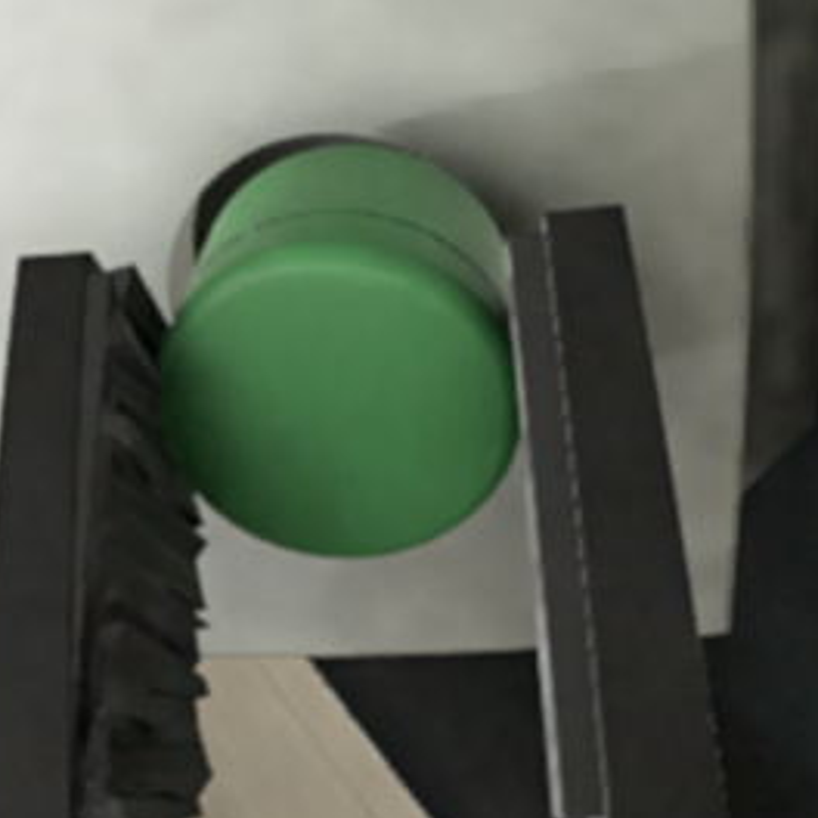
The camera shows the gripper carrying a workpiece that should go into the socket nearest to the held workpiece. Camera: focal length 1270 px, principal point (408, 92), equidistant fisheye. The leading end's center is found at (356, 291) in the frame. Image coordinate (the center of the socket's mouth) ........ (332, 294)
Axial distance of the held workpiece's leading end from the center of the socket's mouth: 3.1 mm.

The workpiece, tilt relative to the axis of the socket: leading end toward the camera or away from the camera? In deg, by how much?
toward, 3 deg
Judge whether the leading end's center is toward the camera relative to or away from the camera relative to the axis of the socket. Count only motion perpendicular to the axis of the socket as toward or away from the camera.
toward
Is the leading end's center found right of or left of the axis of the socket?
right
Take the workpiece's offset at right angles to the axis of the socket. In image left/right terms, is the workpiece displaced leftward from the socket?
No
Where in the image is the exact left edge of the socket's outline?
(168, 265)
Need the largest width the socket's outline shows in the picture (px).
334 px
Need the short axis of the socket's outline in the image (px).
306 px
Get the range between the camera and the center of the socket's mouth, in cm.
13.5 cm
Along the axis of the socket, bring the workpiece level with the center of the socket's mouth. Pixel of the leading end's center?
(357, 280)
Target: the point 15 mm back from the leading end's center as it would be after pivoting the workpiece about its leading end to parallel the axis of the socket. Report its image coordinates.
(347, 352)
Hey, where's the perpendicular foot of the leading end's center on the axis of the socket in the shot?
(330, 306)
